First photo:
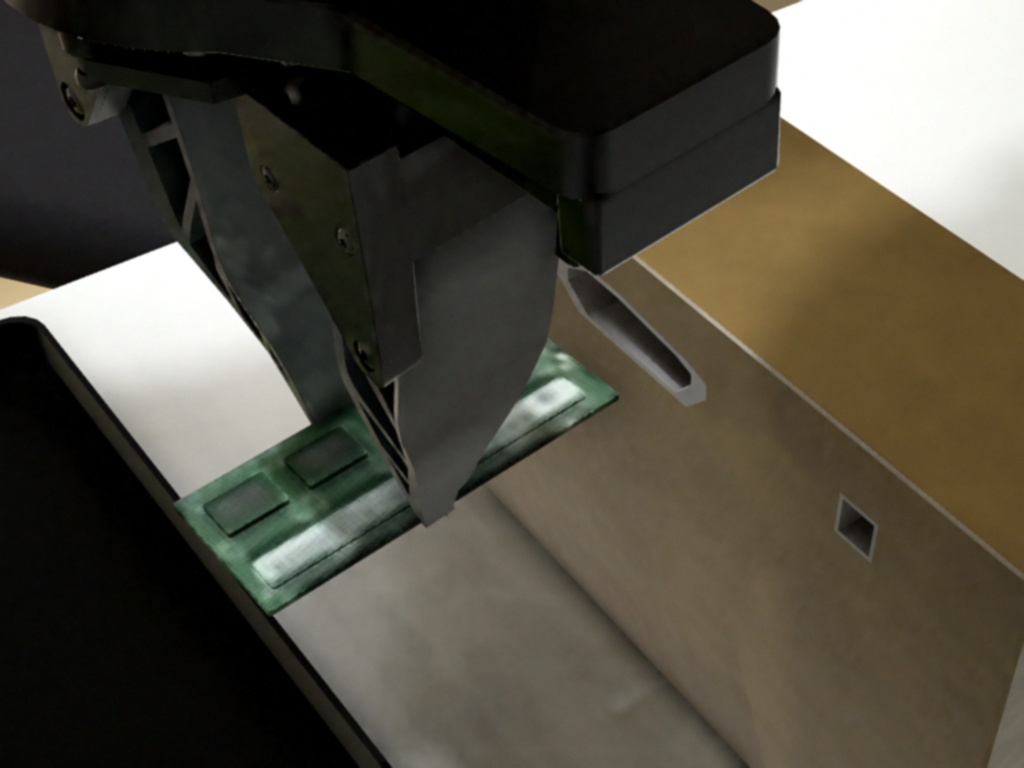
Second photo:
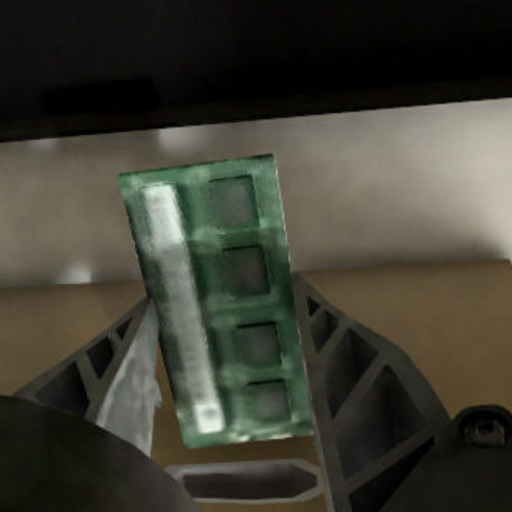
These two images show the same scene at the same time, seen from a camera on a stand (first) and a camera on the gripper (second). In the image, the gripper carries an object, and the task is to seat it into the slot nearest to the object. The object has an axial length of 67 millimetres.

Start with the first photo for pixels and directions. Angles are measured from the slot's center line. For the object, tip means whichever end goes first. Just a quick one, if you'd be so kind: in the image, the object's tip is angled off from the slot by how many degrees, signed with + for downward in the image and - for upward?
-6°
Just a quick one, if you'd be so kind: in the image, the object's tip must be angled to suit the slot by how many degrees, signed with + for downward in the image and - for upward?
+6°
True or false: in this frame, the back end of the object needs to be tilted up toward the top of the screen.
True
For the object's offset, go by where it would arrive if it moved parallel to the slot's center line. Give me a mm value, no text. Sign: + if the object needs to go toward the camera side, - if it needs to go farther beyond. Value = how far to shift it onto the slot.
3.6
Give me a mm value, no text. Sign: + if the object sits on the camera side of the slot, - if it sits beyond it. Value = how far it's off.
-3.6
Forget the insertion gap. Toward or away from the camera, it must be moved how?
Toward the camera
